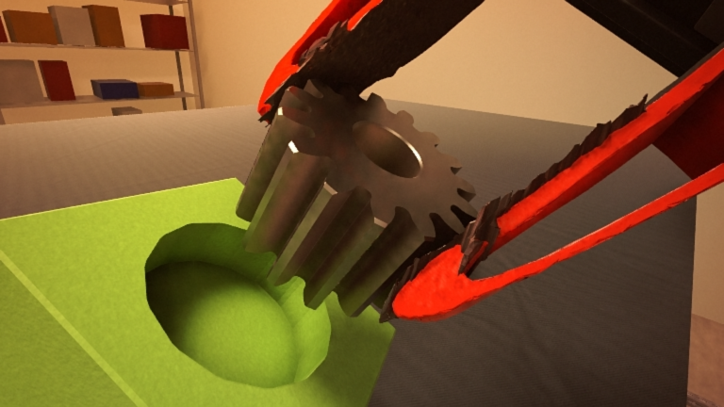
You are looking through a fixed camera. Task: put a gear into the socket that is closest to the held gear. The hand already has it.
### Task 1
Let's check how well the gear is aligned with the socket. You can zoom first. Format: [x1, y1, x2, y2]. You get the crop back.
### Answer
[80, 7, 480, 407]
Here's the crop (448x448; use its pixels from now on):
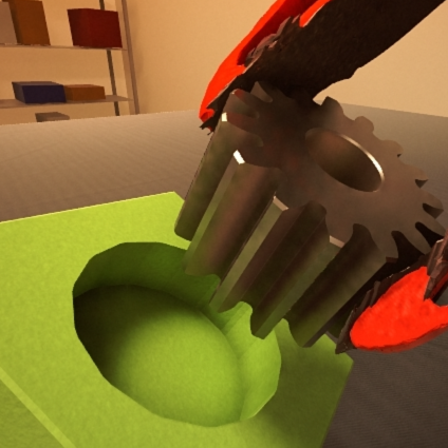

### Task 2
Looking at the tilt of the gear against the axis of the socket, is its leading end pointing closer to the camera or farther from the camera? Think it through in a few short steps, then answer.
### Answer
If it were straight, the gear would be seen about 65° from end-on
It's seen about 48° from end-on
Its rear end leans 65 - 48 = 17° closer to the camera, so its leading end points farther from the camera
=> Farther

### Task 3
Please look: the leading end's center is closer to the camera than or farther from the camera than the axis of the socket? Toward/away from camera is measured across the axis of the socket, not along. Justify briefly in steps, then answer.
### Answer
Leading end at (279,251), socket at (191,319)
Gap along the axis ≈ 23.9 mm
Pushed straight in, it lands at (216,325)
Its miss has a component of 11.0 px farther from the camera
Scale that way ≈ 3.06 px/mm
Offset = 11.0 / 3.06 = 3.6 mm
=> Farther

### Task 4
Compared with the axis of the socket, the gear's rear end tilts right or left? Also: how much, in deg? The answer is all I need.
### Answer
Left, 4°
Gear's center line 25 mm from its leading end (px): (343,161)
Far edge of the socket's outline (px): (231,275)
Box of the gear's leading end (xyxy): [174, 178, 366, 347]
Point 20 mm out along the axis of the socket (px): (243,254)
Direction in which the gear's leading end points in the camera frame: [-0.48, 0.65, 0.59]
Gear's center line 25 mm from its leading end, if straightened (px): (359,157)
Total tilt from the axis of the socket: 18°
